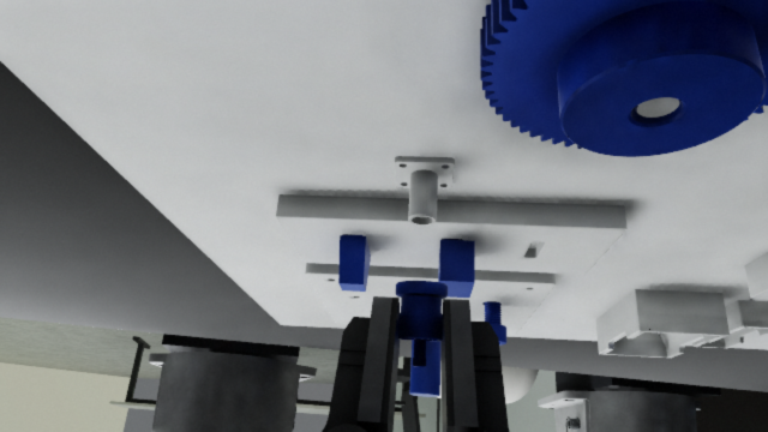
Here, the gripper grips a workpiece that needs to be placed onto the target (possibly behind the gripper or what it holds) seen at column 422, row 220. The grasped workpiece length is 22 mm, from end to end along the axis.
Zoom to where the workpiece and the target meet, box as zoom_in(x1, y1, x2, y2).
zoom_in(300, 190, 520, 410)
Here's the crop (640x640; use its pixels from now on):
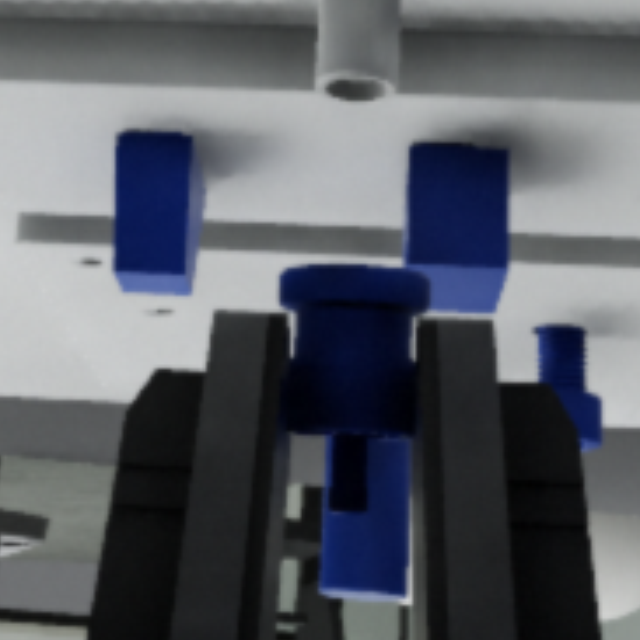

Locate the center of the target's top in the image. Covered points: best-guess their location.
(356, 90)

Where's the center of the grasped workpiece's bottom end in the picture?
(354, 273)

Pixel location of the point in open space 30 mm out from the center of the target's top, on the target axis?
(345, 385)

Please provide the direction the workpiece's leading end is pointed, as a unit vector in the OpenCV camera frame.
[0.04, -0.97, 0.25]

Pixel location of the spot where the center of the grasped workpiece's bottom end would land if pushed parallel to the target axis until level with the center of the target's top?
(361, 90)

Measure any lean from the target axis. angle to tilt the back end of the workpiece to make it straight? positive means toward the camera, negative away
+9°

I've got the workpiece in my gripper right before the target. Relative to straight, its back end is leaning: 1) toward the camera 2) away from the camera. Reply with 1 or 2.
2

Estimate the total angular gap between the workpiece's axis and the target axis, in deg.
9°
